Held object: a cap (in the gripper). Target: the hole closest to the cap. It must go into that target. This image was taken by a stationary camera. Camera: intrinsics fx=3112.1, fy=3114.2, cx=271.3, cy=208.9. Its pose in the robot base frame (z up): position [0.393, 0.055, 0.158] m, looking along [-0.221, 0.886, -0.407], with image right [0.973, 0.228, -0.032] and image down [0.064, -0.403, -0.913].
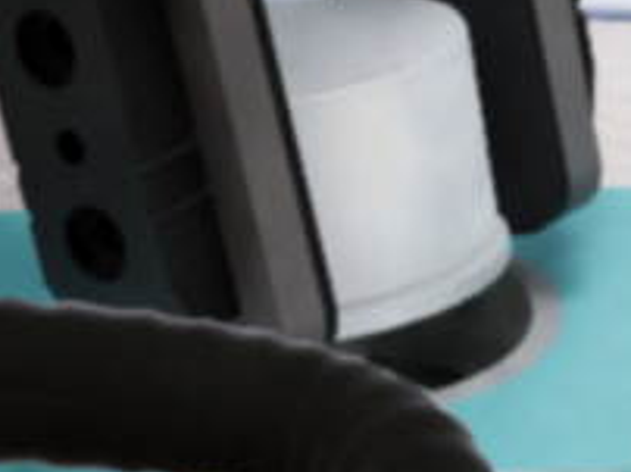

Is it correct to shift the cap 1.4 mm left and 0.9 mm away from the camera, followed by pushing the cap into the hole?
Not yet. That move goes the wrong way. Tilt the cap's top 7 degrees right and 7 degrees toward the camera, pivoting on its bottom. Shift the cap 1.4 mm right and 0.9 mm away from the camera. Then slide it straight in.

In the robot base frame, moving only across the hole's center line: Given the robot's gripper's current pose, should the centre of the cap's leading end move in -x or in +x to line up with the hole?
+x

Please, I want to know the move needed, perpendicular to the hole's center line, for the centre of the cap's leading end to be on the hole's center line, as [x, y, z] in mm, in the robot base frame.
[1.2, 1.2, 0.0]

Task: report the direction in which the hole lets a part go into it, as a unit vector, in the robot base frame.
[0.00, 0.00, -1.00]
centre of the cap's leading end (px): (317, 279)
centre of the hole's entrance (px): (334, 312)
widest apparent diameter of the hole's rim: 395 px
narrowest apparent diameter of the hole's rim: 173 px
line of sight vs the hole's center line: 64 degrees
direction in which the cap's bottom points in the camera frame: [0.16, 0.94, 0.29]
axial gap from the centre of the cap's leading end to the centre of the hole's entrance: 3.7 mm
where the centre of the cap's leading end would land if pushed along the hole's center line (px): (318, 317)
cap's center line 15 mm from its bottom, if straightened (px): (313, 120)
